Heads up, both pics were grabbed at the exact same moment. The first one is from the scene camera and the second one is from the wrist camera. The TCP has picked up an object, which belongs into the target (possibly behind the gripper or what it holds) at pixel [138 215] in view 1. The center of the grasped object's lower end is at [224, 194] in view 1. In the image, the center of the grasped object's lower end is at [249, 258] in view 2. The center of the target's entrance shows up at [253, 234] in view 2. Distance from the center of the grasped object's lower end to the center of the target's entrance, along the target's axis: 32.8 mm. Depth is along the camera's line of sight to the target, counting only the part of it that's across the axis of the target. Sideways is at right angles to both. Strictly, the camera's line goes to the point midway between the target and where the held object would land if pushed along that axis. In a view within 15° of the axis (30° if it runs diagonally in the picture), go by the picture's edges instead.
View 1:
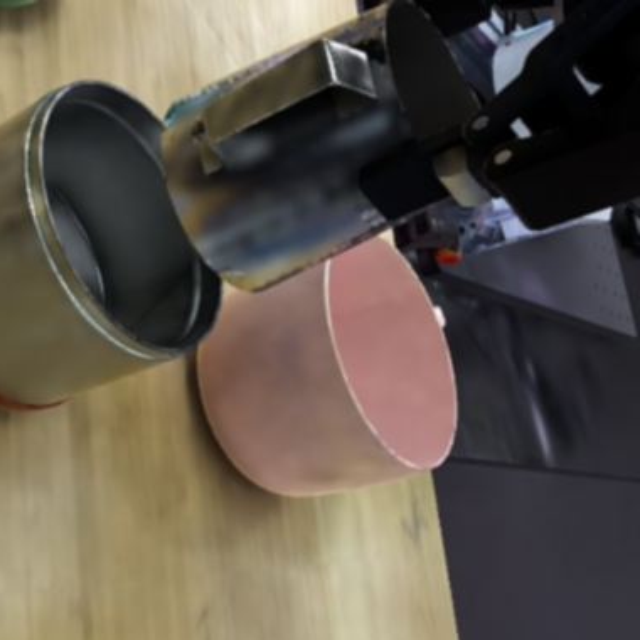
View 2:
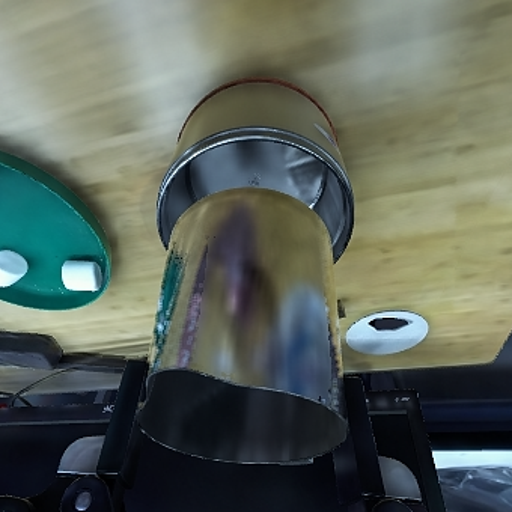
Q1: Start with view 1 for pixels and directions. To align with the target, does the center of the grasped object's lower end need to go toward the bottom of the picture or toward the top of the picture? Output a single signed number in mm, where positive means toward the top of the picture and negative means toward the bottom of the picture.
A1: 7.2
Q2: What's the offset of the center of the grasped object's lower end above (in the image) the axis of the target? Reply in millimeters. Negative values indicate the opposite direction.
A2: -7.2
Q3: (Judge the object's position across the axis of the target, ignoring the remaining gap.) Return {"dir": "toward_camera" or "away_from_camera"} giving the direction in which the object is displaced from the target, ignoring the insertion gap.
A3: {"dir": "away_from_camera"}
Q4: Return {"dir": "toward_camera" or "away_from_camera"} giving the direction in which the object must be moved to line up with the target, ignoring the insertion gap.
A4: {"dir": "toward_camera"}
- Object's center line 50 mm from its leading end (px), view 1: [341, 138]
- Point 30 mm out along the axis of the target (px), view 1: [200, 184]
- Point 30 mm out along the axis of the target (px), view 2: [251, 270]
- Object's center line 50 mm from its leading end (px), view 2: [245, 343]
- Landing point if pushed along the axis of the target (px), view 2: [251, 218]
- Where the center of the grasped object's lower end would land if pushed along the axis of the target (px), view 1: [156, 226]
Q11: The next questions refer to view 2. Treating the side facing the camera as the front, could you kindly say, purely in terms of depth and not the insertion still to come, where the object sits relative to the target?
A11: In front of it
